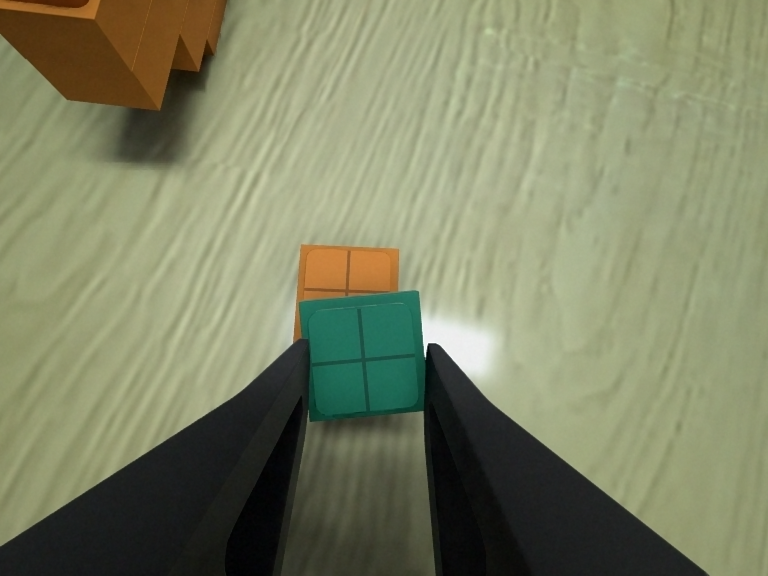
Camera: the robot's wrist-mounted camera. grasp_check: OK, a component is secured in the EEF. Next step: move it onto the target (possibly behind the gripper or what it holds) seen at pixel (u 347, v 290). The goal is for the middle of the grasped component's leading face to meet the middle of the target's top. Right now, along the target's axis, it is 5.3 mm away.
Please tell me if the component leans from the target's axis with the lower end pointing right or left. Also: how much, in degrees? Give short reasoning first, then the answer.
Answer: Lower end at (364, 350)
10 mm back along its center line: (364, 357)
If it were straight, that would be at (365, 346)
The difference has a component of 0.7 px left
At about 3.85 px/mm, that's 0.7 / 3.85 = 0.2 mm
Its rear end leans asin(0.2 / 10) = 1° that way, so its lower end points right
So: 1 deg right
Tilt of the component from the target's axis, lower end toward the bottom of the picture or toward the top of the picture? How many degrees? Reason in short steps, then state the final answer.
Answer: Lower end at (364, 350)
10 mm back along its center line: (364, 357)
If it were straight, that would be at (365, 346)
The difference has a component of 10.0 px toward the bottom of the picture
At about 3.86 px/mm, that's 10.0 / 3.86 = 2.6 mm
Its rear end leans asin(2.6 / 10) = 15° that way, so its lower end points toward the top of the picture
So: 15 deg up
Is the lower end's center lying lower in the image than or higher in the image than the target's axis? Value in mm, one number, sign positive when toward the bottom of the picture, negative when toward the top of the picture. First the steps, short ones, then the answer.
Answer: Lower end at (364, 350), target at (347, 290)
Gap along the axis ≈ 5.3 mm
Pushed straight on, it lands at (364, 352)
Its miss has a component of 61.8 px toward the bottom of the picture
Scale that way ≈ 3.32 px/mm
Offset = 61.8 / 3.32 = 18.6 mm
So: +18.6
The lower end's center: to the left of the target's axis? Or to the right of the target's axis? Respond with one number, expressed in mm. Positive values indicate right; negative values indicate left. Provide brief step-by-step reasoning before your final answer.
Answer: Lower end at (364, 350), target at (347, 290)
Gap along the axis ≈ 5.3 mm
Pushed straight on, it lands at (364, 352)
Its miss has a component of 18.8 px right
Scale that way ≈ 3.36 px/mm
Offset = 18.8 / 3.36 = 5.6 mm
So: +5.6
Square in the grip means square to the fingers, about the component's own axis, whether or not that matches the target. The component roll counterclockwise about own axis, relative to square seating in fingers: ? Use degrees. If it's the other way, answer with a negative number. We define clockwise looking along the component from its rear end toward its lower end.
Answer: +7
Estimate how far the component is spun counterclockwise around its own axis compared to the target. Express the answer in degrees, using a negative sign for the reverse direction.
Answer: +7
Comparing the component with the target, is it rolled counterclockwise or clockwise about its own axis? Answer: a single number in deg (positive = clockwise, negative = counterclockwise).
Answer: -7
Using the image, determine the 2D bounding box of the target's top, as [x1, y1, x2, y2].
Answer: [298, 246, 392, 336]
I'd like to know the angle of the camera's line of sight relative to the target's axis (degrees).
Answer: 14
